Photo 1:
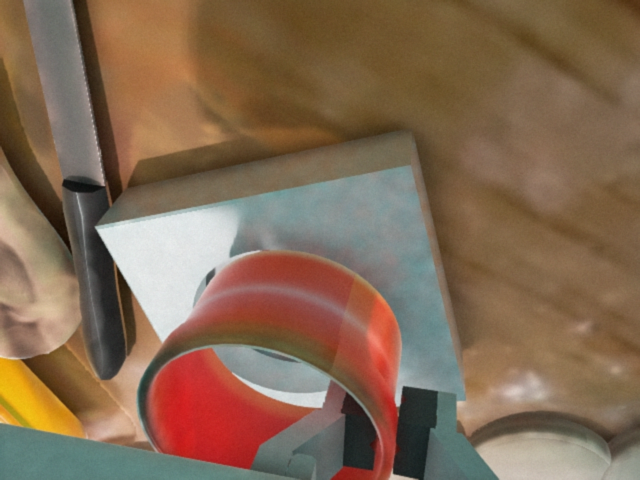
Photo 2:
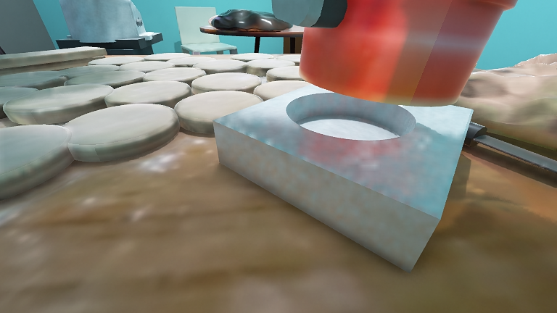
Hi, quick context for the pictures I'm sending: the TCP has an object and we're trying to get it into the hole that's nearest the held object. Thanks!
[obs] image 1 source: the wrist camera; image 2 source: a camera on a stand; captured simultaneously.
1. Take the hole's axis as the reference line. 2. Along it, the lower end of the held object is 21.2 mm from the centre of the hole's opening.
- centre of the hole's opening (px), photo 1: [286, 327]
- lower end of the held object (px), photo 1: [298, 336]
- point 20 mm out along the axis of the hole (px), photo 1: [275, 368]
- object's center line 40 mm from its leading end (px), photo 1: [261, 437]
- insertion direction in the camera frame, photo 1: [0.14, -0.56, 0.81]
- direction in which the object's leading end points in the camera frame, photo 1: [0.21, -0.53, 0.82]
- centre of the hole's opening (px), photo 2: [347, 110]
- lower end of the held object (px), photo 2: [371, 81]
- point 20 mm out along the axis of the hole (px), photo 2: [354, 74]
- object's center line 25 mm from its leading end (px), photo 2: [391, 15]
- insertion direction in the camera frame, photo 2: [-0.01, 0.84, 0.54]
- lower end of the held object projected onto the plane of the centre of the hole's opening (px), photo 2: [361, 124]
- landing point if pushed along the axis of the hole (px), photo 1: [308, 294]
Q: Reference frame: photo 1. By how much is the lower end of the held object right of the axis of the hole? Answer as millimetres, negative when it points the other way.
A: 5
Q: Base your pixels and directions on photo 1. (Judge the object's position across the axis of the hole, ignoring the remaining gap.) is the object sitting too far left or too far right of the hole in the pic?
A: too far right
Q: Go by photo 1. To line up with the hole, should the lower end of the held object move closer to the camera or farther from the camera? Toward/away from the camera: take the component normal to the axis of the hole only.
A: farther
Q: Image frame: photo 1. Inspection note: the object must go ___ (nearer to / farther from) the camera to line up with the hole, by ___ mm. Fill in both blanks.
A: Farther from, 18 mm
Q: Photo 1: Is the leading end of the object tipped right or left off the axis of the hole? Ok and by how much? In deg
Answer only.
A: right, 5 degrees
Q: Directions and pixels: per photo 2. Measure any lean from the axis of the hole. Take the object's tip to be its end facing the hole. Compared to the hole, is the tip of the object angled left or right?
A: Left.
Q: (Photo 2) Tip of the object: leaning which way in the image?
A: Left
